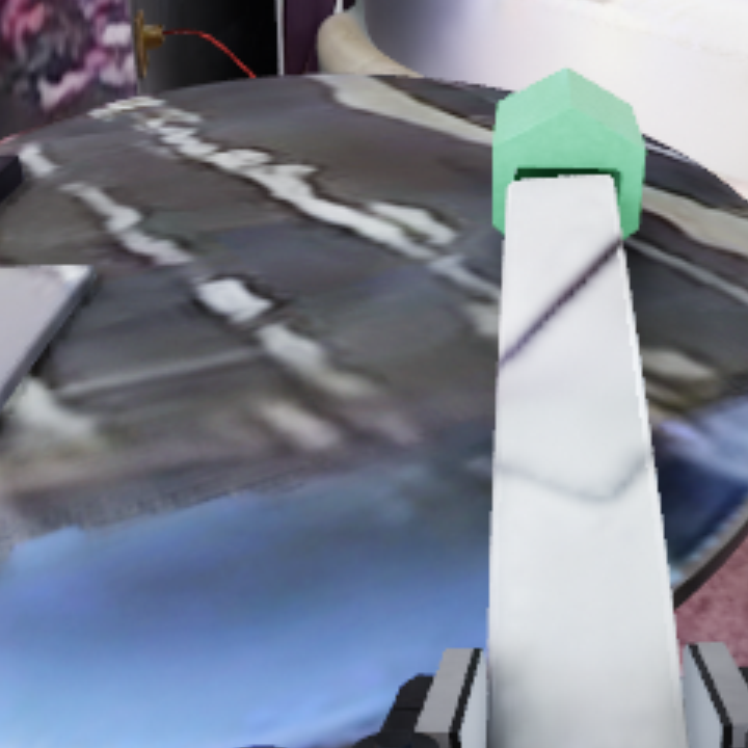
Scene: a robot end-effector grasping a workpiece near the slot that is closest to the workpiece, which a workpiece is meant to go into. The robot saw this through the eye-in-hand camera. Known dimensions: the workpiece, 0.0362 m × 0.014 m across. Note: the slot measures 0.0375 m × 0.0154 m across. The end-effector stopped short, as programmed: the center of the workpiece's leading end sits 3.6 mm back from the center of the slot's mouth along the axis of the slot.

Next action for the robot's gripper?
Swing the workpiece's back end 5° towards the camera, pivoting on its leading end. Turn it 6° clockwise, as seen from its back end. Move the workpiece 2.4 mm right. Then slide it straight in.
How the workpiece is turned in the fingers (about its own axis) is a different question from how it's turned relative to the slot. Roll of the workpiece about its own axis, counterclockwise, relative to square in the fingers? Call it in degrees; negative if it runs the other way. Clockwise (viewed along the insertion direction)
3
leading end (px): [561, 192]
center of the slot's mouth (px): [567, 187]
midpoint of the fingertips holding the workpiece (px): [586, 708]
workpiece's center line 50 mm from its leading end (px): [564, 272]
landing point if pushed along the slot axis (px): [560, 187]
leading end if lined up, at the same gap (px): [568, 191]
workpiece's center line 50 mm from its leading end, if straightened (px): [564, 259]
